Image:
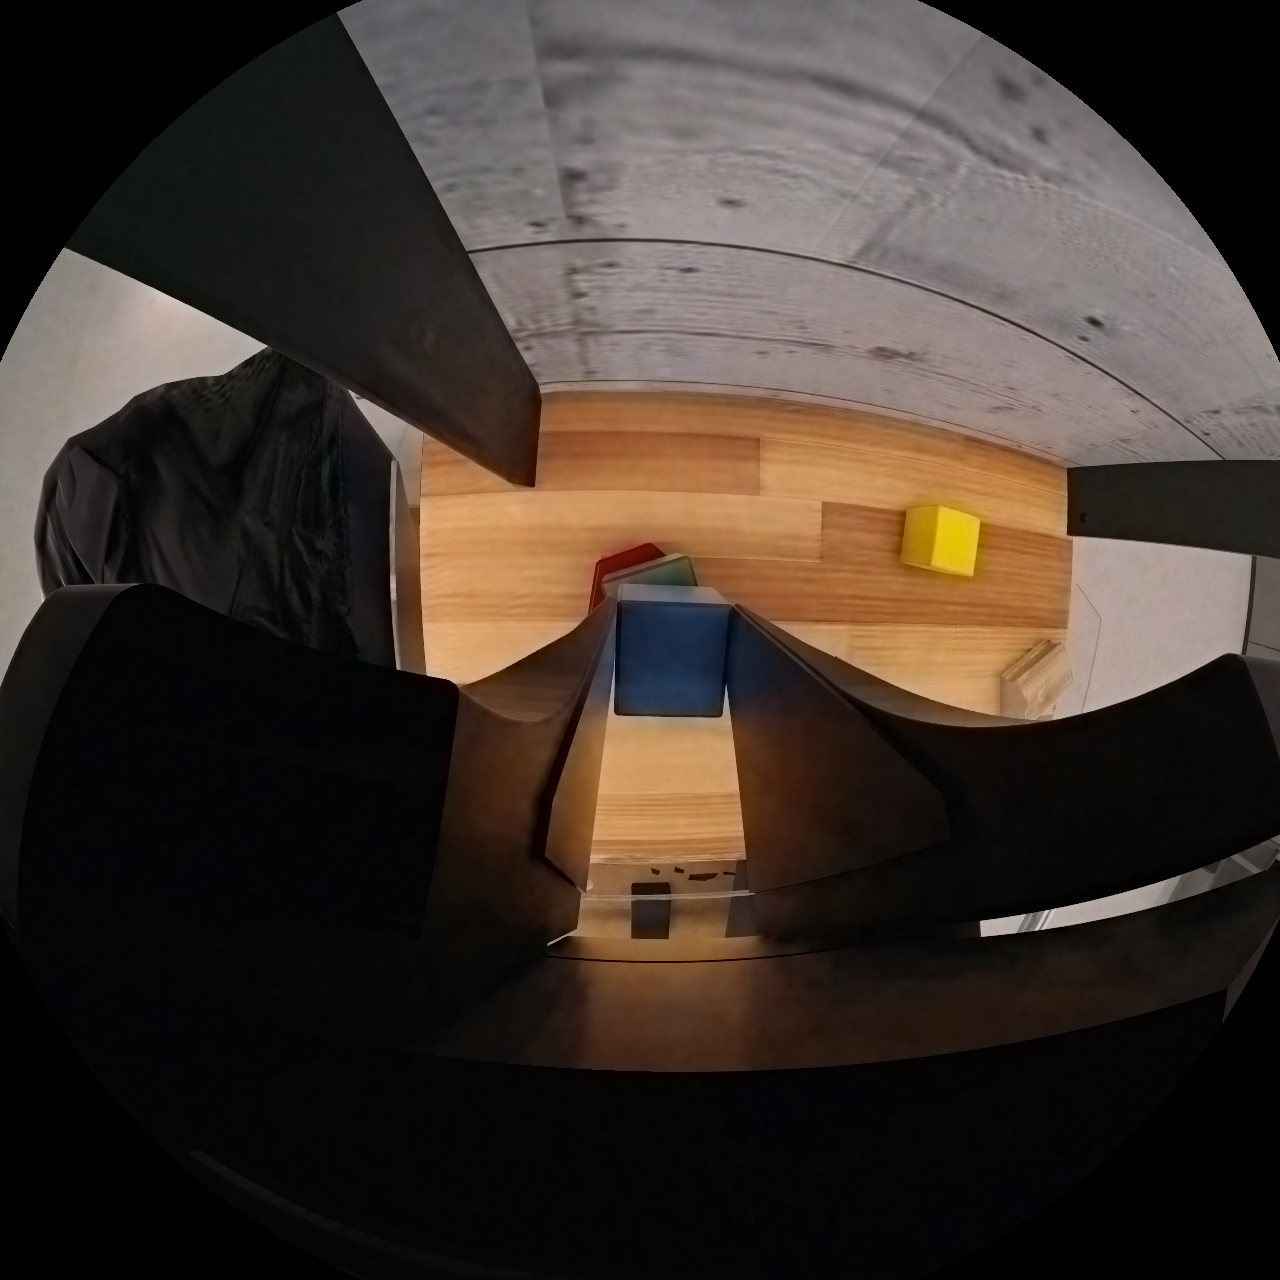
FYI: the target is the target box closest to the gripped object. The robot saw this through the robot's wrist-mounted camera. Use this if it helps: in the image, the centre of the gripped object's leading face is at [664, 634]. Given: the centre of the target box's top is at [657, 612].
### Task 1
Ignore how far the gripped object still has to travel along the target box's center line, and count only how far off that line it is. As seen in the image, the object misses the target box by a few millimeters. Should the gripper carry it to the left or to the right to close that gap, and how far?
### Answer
To the left, 2 mm

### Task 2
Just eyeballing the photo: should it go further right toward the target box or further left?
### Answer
It should go further left.

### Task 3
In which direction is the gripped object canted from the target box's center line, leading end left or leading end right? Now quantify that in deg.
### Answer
right, 1 deg

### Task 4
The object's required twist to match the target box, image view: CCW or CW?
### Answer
CCW

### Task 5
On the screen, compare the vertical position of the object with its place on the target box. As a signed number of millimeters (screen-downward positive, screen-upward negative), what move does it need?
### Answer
-6 mm

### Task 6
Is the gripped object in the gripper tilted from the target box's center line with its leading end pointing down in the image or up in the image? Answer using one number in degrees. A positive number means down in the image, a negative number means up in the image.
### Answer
-4

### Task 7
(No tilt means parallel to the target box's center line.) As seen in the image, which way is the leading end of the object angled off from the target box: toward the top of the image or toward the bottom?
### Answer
top

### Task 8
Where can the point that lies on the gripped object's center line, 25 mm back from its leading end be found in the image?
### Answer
[671, 660]

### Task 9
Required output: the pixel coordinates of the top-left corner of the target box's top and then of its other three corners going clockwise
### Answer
[598, 581], [689, 554], [714, 641], [626, 668]

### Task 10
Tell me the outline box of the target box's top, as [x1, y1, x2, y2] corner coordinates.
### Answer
[598, 554, 714, 668]

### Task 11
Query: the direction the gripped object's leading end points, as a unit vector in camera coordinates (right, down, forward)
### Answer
[-0.02, -0.27, 0.96]

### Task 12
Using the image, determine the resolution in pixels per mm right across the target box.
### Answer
3.2

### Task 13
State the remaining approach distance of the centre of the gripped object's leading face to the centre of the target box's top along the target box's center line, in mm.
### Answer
Unclear when looking along the axis: roughly 1 to 17 mm. A look from the side would settle it.

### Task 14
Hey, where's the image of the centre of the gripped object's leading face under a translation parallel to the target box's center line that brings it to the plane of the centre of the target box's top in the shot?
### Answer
[663, 631]
